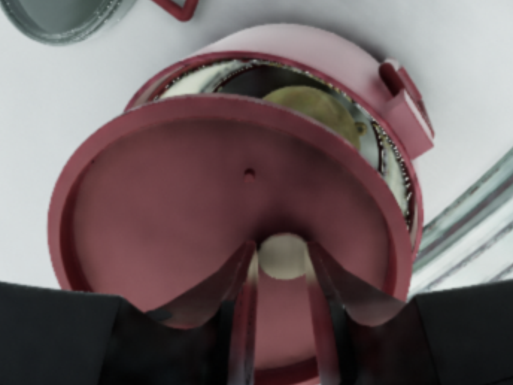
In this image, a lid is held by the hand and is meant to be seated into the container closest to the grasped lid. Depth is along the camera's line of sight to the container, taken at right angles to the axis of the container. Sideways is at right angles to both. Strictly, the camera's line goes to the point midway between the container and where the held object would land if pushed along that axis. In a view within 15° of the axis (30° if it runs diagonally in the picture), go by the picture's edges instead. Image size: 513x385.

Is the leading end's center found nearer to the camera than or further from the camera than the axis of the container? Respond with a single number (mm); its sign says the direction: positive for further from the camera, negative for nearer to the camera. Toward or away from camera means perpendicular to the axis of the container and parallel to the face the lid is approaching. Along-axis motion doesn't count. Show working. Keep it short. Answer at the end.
Leading end at (224, 266), container at (249, 220)
Gap along the axis ≈ 18.8 mm
Pushed straight in, it lands at (239, 238)
Its miss has a component of 20.5 px further from the camera
Scale that way ≈ 1.66 px/mm
Offset = 20.5 / 1.66 = 12.3 mm
So: 12.3
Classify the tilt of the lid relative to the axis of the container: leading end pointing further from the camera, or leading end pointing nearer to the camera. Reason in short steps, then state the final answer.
Leading end at (224, 266)
10 mm back along its center line: (221, 281)
If it were straight, that would be at (215, 282)
The difference has a component of 3.2 px nearer to the camera
At about 1.56 px/mm, that's 3.2 / 1.56 = 2.1 mm
Its tail end leans asin(2.1 / 10) = 12° that way, so its leading end points further from the camera
So: Further
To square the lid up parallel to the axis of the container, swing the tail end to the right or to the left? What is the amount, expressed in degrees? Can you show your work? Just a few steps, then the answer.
Leading end at (224, 266)
10 mm back along its center line: (221, 281)
If it were straight, that would be at (215, 282)
The difference has a component of 4.4 px to the right
At about 2.57 px/mm, that's 4.4 / 2.57 = 1.7 mm
Its tail end leans asin(1.7 / 10) = 10° that way, so its leading end points to the left
So: Left, 10°
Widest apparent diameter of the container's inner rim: 318 px
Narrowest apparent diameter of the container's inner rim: 250 px
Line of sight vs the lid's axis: 38°
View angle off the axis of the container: 41°
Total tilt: 15°
